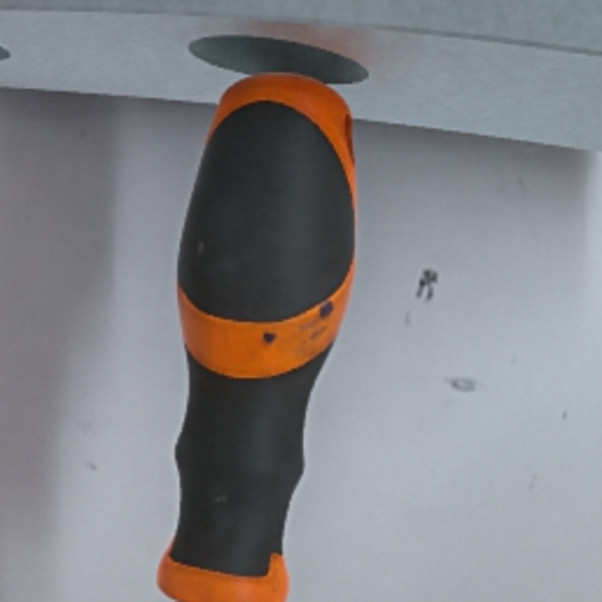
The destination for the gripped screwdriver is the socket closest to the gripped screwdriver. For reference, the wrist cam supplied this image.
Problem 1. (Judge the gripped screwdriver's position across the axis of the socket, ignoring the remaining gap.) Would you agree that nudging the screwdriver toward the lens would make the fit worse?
No
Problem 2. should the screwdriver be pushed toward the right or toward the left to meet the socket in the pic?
toward the left
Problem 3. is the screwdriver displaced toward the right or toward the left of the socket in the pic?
toward the right
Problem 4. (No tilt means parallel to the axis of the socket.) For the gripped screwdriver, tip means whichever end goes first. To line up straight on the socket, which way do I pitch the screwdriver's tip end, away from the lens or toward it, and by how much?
Toward the lens, 5°
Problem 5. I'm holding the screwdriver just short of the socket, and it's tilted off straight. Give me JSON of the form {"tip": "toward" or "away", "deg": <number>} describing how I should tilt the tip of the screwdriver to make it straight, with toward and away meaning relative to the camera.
{"tip": "toward", "deg": 5}
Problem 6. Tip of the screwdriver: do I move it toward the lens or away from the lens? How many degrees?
Toward the lens, 5°
